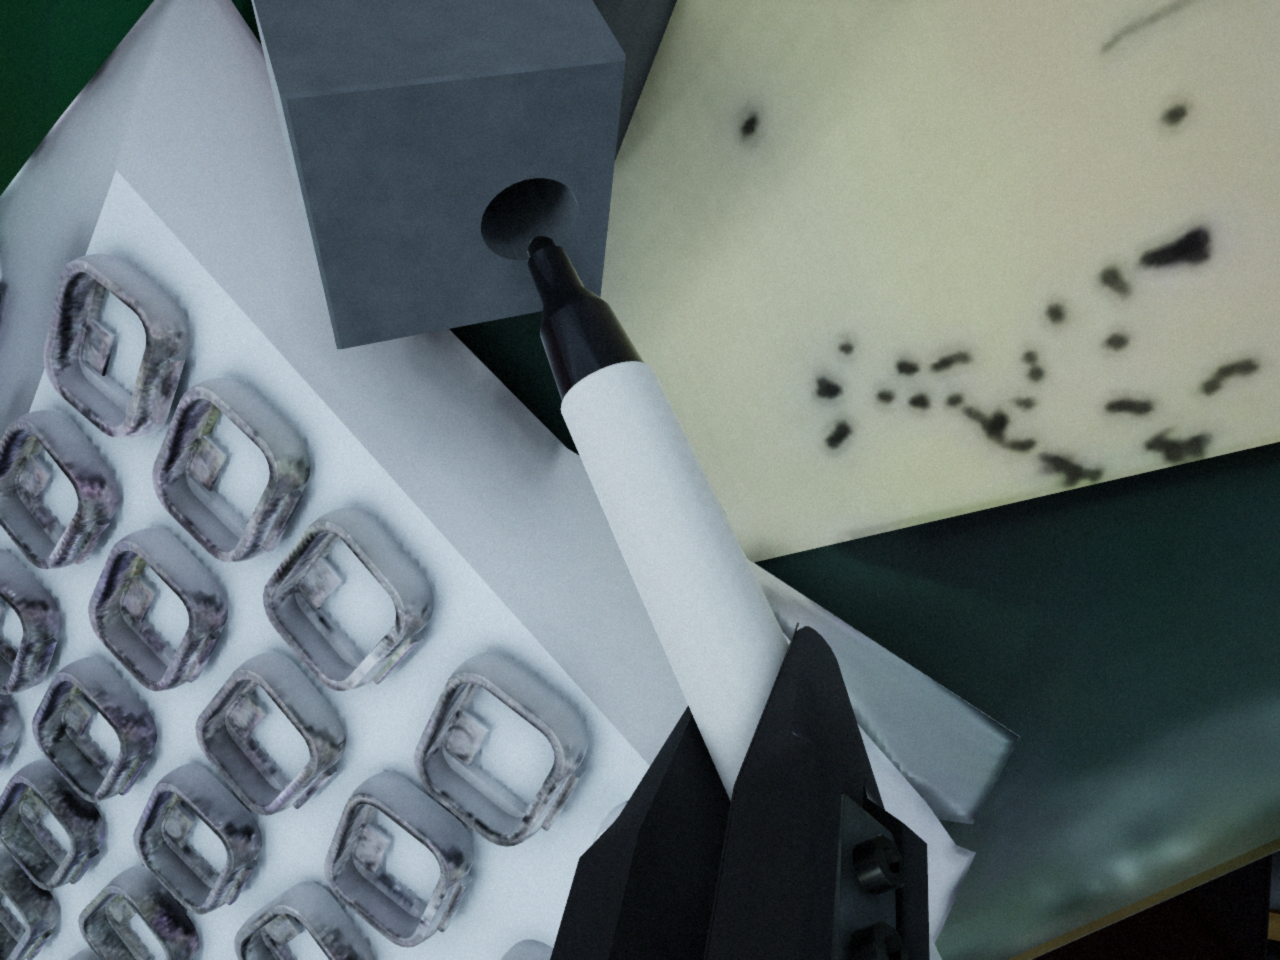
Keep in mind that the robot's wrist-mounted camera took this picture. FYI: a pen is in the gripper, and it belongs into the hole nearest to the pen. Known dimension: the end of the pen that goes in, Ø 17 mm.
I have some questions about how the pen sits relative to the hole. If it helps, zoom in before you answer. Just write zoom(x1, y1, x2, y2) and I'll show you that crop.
zoom(240, 70, 770, 600)
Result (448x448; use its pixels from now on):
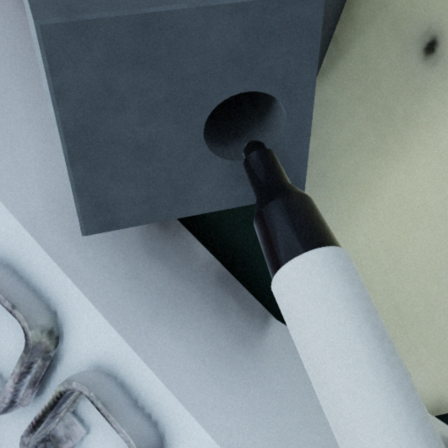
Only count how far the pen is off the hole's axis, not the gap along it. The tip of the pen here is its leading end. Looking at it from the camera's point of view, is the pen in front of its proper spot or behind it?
front
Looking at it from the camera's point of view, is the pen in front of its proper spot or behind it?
front
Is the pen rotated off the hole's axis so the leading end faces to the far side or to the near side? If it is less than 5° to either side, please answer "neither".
near side
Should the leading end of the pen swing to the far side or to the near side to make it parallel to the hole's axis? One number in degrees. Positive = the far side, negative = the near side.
11
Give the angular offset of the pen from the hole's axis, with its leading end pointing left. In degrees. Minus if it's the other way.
0
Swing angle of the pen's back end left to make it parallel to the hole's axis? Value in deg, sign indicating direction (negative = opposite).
0
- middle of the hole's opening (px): x=245, y=127
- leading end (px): x=251, y=142
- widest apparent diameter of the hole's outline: 86 px
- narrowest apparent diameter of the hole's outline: 65 px
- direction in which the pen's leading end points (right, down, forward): [-0.39, -0.86, 0.33]
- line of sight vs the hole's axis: 43°
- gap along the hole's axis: 9 mm
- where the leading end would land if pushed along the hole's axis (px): x=239, y=116
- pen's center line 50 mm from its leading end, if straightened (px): x=334, y=327
